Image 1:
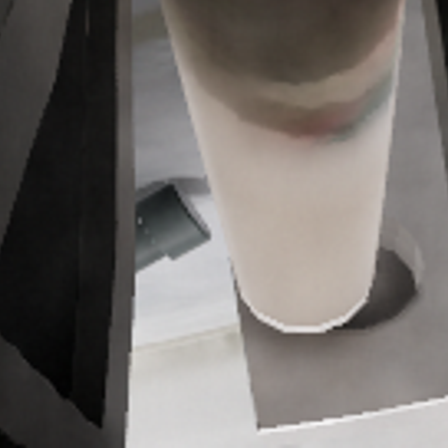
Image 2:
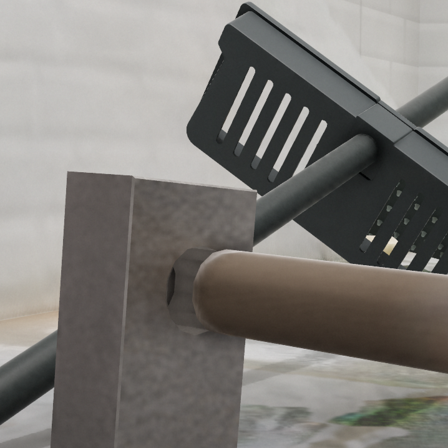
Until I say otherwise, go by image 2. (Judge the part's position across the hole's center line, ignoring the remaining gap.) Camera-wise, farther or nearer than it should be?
Farther
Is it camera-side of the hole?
No.
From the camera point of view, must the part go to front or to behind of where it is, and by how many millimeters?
To front, 8.9 mm
